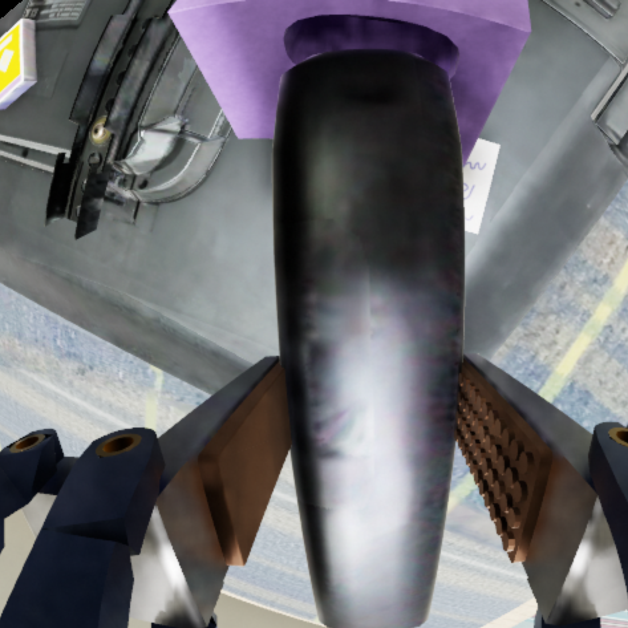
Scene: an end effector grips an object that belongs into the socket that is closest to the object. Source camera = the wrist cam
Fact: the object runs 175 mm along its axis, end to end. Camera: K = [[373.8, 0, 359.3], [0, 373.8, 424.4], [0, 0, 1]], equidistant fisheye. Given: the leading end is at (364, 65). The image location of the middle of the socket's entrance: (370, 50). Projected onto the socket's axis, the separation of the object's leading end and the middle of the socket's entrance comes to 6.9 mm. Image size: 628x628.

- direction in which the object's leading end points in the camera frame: [-0.02, -0.93, -0.37]
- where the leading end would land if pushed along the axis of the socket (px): (368, 51)
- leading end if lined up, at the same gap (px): (365, 65)
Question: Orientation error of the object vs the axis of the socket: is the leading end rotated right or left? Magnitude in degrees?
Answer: left, 13 degrees
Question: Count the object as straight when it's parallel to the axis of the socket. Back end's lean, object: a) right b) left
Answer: a
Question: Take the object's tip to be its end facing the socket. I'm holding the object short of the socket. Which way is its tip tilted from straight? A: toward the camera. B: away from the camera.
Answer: A
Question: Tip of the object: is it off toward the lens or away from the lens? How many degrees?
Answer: Toward the lens, 13°
